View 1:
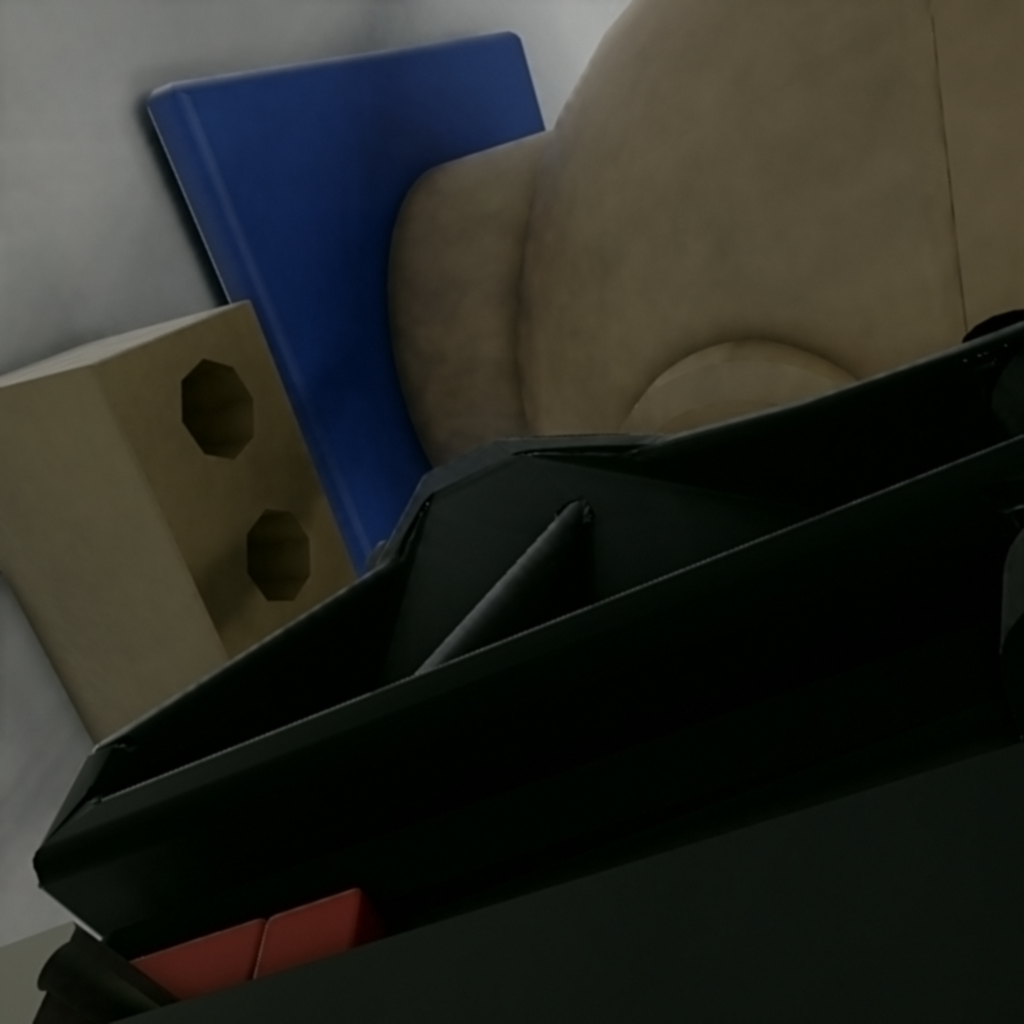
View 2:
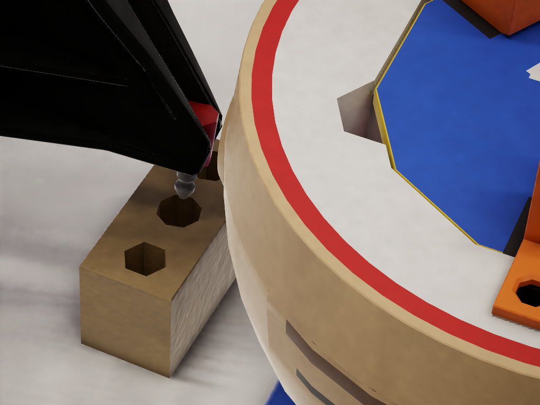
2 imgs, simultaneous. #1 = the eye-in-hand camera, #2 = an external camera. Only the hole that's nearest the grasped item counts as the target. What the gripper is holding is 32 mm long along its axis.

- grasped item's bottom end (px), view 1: (369, 567)
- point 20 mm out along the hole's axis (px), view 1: (393, 544)
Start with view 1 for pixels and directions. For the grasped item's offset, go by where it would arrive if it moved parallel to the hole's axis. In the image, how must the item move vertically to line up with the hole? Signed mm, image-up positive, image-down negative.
+2.9 mm
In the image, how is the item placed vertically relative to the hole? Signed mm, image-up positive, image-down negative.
-2.9 mm
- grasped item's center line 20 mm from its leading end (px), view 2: (192, 144)
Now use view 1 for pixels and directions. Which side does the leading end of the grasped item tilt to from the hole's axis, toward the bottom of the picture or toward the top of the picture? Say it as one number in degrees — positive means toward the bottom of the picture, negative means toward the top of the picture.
10
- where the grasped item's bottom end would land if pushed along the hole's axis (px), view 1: (305, 573)
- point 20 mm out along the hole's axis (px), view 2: (180, 164)
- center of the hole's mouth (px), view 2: (179, 211)
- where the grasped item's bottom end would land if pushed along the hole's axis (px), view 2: (182, 224)
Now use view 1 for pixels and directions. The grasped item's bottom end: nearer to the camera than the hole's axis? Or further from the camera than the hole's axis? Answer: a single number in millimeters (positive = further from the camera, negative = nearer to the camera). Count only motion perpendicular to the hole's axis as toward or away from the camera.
5.2
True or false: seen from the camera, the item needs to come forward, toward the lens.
True
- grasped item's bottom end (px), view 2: (182, 197)
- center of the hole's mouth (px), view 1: (279, 555)
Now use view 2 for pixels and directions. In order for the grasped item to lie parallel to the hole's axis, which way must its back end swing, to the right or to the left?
left
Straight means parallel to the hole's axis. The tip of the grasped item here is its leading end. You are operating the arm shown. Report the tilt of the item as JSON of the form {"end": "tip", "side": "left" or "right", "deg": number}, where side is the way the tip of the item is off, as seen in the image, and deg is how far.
{"end": "tip", "side": "left", "deg": 7}
